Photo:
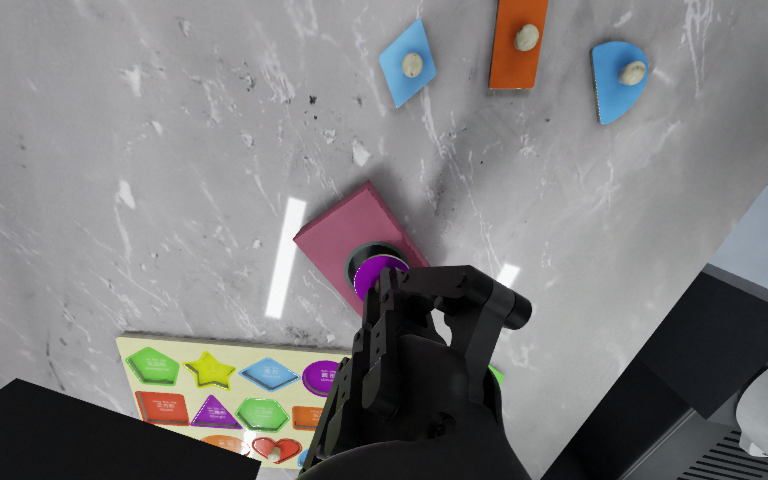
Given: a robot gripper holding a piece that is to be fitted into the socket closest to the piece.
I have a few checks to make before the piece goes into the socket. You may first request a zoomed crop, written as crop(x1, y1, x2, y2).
crop(310, 200, 440, 330)
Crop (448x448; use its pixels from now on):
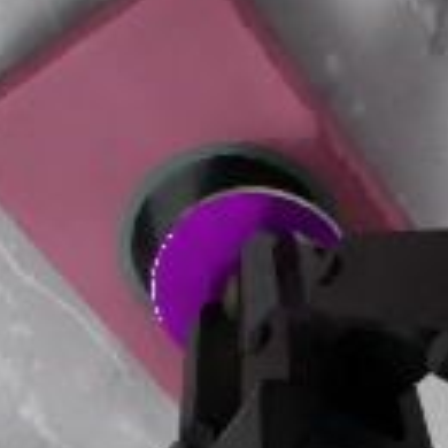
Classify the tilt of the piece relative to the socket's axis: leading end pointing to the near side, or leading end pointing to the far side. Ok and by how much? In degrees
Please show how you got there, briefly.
Leading end at (253, 280)
10 mm back along its center line: (252, 304)
If it were straight, that would be at (253, 306)
The difference has a component of 1.7 px to the near side
At about 4.35 px/mm, that's 1.7 / 4.35 = 0.4 mm
Its tail end leans asin(0.4 / 10) = 2° that way, so its leading end points to the far side
Answer: 2 deg to the far side
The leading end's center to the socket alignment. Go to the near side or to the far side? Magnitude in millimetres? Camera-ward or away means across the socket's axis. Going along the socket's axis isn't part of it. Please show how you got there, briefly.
Leading end at (253, 280), socket at (230, 247)
Gap along the axis ≈ 10.4 mm
Pushed straight in, it lands at (253, 255)
Its miss has a component of 8.2 px to the far side
Scale that way ≈ 4.07 px/mm
Offset = 8.2 / 4.07 = 2.0 mm
Answer: 2.0 mm to the near side
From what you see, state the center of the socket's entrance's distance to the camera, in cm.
21.4 cm
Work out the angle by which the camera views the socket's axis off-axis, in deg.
29
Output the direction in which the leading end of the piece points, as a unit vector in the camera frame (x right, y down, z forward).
[0.02, -0.34, 0.94]
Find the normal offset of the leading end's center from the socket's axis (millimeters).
5.4
